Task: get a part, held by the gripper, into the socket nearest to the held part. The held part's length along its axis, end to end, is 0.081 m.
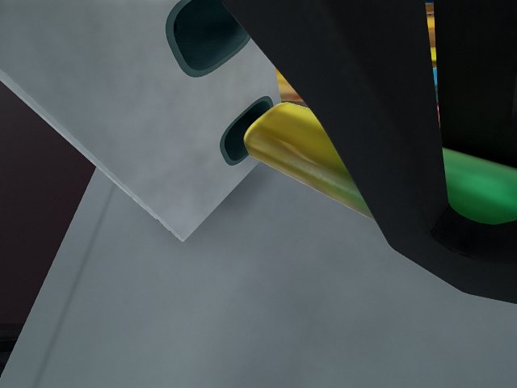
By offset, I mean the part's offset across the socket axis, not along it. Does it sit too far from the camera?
No.

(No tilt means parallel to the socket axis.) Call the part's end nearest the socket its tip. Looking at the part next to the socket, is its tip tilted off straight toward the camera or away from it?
Its tip is tilted off away from the camera.

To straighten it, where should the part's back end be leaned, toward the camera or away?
It should be leaned away from the camera.

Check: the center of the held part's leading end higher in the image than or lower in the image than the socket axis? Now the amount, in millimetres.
higher, 2.6 mm

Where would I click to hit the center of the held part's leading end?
(264, 127)

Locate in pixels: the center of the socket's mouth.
(250, 130)

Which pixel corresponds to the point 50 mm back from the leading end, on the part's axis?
(448, 200)

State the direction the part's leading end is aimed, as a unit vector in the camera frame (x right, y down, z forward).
[-0.69, -0.45, 0.57]

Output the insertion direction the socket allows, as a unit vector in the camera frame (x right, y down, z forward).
[-0.75, -0.39, 0.53]

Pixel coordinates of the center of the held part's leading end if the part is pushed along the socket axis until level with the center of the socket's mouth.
(246, 121)

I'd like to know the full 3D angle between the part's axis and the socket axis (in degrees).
5°
